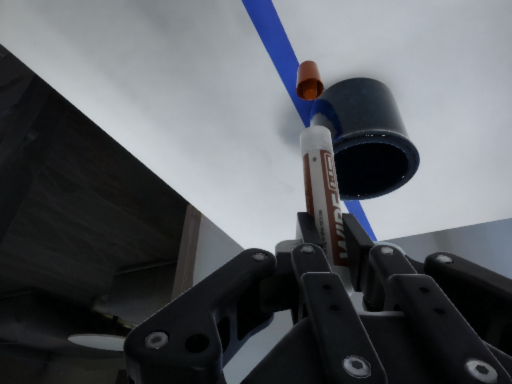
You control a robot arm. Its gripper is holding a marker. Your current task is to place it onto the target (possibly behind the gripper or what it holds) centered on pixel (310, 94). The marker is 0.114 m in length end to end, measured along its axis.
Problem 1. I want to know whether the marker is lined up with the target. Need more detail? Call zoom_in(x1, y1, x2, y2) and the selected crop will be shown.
zoom_in(240, 30, 400, 190)
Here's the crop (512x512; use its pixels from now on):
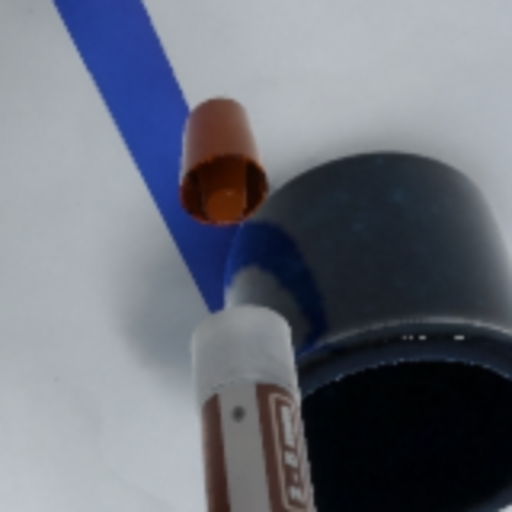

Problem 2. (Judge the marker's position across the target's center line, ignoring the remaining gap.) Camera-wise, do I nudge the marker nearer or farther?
farther

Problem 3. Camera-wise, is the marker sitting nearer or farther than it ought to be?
nearer

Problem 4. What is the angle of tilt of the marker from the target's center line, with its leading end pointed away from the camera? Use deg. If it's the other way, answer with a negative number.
-5

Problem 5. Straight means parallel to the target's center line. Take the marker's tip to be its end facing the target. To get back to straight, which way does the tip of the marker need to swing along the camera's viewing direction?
Away from the camera
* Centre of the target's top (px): (225, 207)
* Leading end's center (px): (239, 337)
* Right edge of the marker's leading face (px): (289, 331)
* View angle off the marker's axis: 50°
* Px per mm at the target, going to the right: 4.8
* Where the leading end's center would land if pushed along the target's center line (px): (225, 189)
